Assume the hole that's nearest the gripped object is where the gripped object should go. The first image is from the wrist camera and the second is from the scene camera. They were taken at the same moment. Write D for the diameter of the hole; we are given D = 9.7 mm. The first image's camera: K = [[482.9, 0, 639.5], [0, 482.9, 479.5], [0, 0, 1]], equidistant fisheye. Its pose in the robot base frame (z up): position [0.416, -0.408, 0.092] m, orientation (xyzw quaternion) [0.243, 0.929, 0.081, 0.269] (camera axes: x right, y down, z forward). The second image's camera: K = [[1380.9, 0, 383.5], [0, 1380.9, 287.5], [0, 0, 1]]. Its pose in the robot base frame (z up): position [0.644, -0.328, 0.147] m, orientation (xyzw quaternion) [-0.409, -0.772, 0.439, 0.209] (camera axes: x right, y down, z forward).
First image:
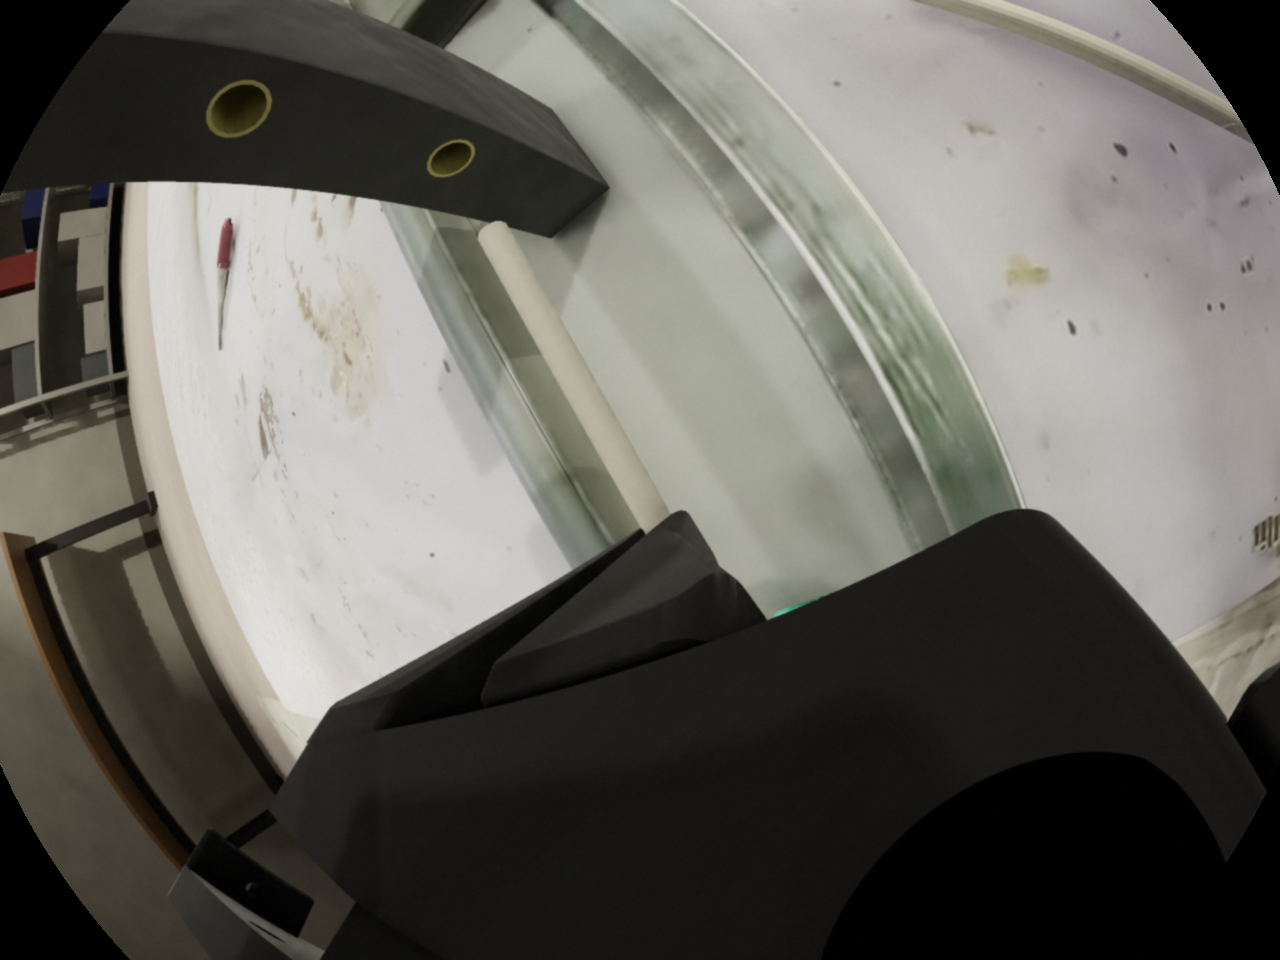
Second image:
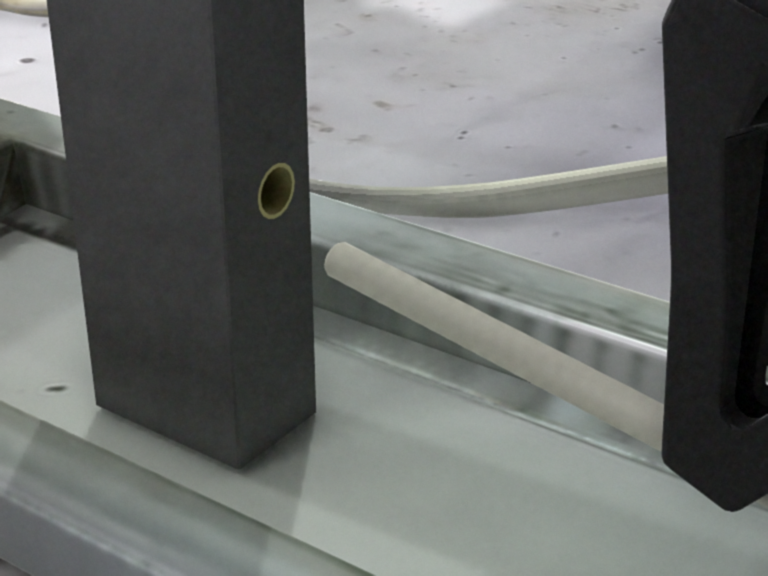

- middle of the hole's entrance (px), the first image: (451, 158)
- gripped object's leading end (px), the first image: (491, 229)
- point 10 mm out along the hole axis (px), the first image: (466, 186)
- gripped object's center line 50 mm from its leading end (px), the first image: (600, 422)
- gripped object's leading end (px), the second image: (335, 258)
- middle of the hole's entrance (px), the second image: (276, 190)
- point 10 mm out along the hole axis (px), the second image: (316, 203)
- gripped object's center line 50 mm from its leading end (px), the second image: (553, 371)
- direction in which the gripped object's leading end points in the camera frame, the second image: [-0.77, -0.40, 0.49]
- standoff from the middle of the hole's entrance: 17.6 mm
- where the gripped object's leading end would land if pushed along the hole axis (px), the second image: (264, 234)
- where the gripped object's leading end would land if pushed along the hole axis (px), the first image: (462, 179)
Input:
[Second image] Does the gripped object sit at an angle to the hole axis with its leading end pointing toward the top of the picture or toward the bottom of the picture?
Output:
up
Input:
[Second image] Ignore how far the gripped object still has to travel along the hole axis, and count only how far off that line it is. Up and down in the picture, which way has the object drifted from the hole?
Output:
Down
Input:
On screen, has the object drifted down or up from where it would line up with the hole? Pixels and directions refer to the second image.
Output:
Down
